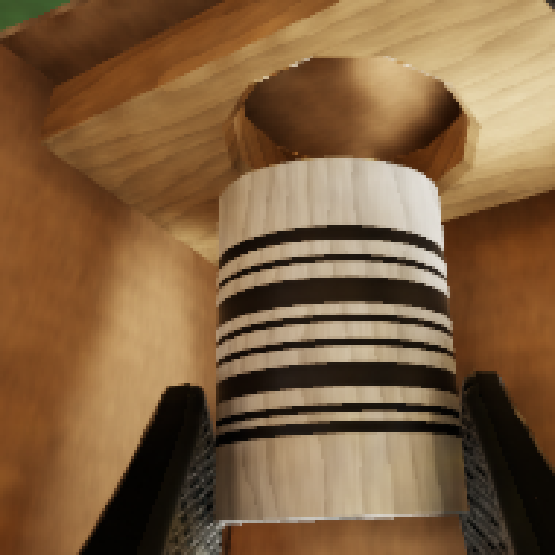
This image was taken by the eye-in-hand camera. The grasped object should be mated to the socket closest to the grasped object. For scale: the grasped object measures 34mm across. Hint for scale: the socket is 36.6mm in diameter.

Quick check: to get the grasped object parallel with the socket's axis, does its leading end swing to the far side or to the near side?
Far side
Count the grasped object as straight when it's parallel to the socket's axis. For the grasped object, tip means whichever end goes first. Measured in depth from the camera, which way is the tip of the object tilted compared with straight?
Toward the camera
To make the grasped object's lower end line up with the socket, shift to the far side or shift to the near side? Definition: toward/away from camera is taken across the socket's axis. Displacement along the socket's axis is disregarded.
Near side
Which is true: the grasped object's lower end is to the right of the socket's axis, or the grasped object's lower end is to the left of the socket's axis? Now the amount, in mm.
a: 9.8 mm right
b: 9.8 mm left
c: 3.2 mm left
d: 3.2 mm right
c
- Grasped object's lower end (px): [328, 202]
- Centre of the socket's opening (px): [350, 146]
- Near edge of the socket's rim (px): [354, 57]
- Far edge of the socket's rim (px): [347, 215]
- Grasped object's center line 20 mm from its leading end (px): [333, 329]
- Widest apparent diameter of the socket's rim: 245 px
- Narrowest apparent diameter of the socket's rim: 155 px
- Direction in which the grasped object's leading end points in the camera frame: [-0.04, -0.93, 0.37]
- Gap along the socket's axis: 8.3 mm
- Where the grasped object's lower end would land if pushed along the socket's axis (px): [330, 160]
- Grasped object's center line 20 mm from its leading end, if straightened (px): [324, 318]
